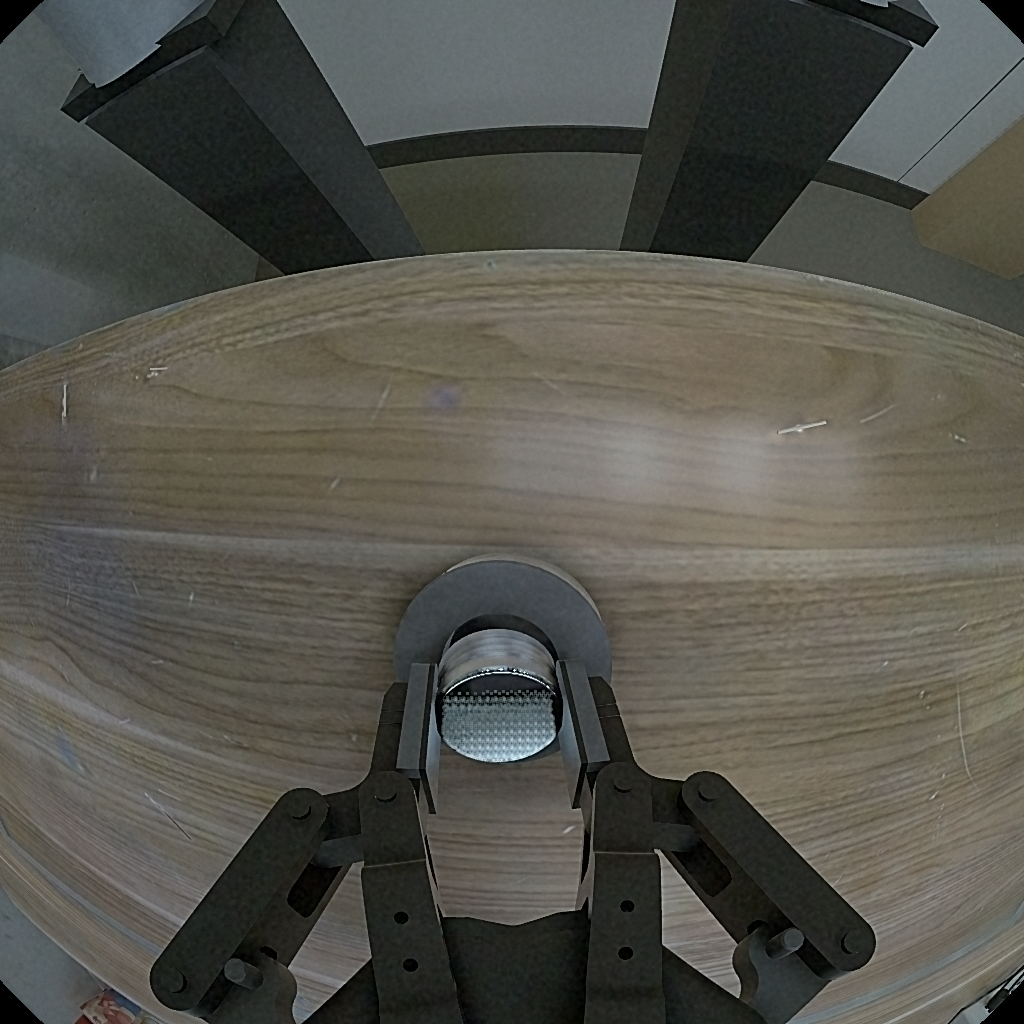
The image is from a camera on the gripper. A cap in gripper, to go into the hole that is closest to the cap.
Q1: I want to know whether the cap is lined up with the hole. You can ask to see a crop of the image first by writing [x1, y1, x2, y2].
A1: [400, 620, 600, 820]
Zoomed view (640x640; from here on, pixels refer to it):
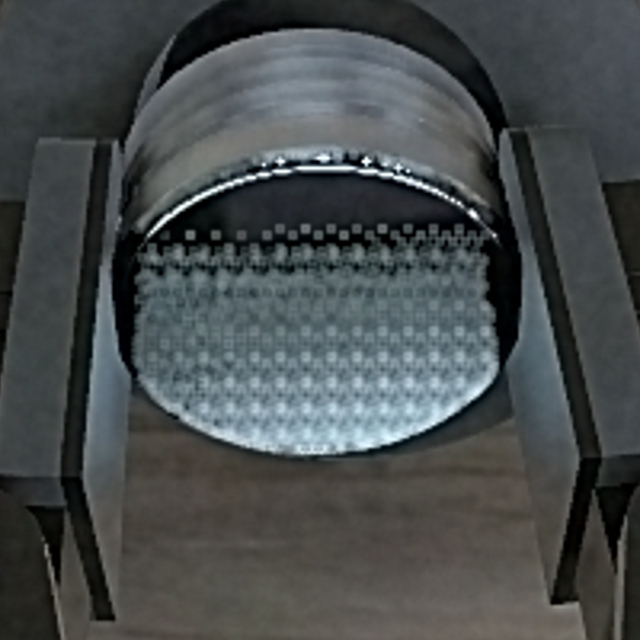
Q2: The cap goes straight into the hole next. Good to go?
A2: Not yet. Swing the cap's rear end 13° left and 13° toward the camera, pivoting on its leading end. Then push it straight in.
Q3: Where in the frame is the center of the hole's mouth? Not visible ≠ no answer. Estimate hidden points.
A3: (319, 161)
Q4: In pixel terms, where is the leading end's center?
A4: (310, 187)
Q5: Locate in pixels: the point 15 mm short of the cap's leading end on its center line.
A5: (316, 293)
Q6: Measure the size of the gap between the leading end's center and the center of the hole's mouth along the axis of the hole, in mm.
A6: 6.1 mm
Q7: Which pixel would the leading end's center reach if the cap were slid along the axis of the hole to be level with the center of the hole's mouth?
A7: (317, 164)
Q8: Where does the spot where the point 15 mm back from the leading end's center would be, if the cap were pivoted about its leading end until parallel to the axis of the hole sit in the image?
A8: (289, 252)
